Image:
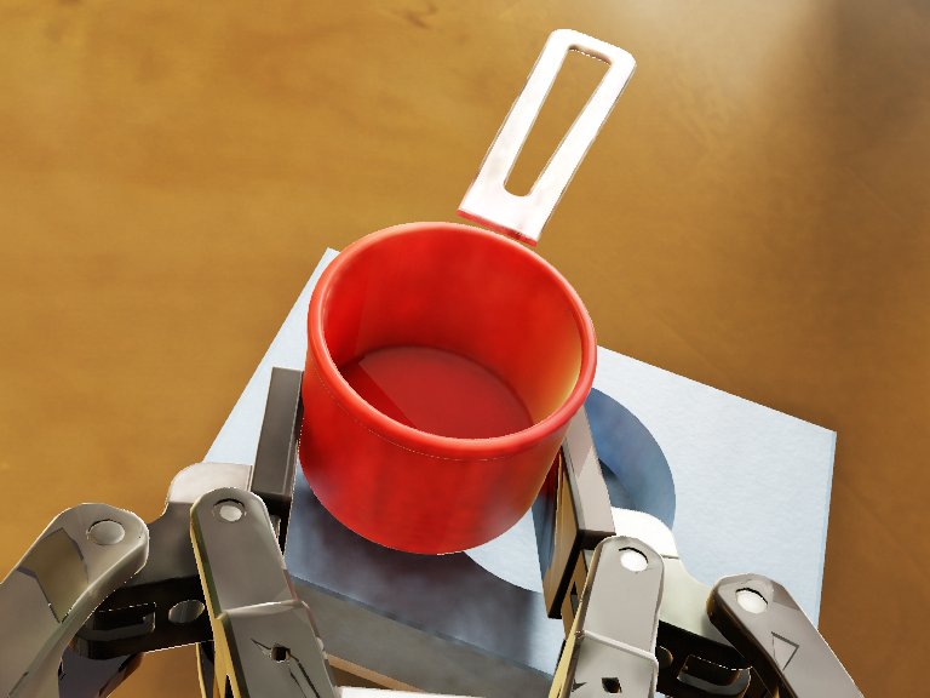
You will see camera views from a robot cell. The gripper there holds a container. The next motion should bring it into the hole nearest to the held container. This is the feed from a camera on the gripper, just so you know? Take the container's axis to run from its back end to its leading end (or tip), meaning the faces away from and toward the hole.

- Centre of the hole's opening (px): (552, 476)
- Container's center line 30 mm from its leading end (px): (449, 348)
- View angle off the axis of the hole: 35°
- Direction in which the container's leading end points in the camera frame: [-0.19, 0.61, 0.77]
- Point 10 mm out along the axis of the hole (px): (564, 451)
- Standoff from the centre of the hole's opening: 13.6 mm
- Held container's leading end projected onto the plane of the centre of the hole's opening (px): (413, 477)
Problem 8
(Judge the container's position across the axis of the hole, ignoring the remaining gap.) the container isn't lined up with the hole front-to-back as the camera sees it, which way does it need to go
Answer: back, away from the camera
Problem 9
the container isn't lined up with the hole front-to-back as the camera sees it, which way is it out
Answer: forward, toward the camera
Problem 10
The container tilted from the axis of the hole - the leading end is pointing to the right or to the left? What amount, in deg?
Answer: Left, 1°
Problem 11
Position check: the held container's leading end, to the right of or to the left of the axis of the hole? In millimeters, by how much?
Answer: Left, 27.3 mm
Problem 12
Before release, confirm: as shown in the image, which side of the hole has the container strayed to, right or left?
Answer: Left
